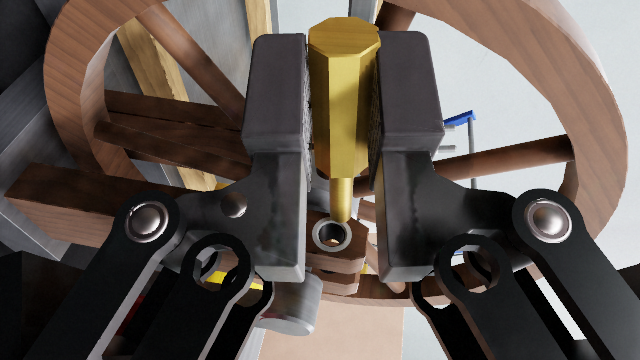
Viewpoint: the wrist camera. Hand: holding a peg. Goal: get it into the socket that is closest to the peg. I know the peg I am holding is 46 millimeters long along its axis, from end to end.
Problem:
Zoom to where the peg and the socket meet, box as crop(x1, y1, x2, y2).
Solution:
crop(240, 130, 420, 310)
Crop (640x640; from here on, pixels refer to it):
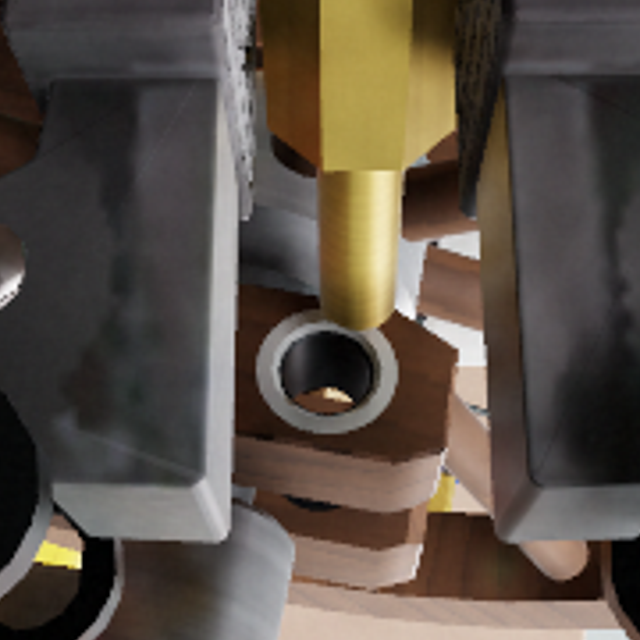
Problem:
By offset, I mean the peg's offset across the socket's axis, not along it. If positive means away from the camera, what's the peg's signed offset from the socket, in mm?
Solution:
+4.7 mm
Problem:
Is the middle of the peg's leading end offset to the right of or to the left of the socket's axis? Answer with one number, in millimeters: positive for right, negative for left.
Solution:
1.8
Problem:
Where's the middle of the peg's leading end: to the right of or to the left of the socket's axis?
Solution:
right
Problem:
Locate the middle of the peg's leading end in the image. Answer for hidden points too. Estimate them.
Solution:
(357, 305)
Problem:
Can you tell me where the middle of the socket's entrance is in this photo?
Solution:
(326, 370)
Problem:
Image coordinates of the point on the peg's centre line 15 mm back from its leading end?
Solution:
(360, 160)
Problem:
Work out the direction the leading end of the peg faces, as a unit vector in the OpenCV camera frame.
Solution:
[0.03, 0.62, 0.78]
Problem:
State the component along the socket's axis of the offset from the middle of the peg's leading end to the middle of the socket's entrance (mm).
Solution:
0.4
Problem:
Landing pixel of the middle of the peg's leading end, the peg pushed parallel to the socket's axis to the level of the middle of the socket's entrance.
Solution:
(357, 308)
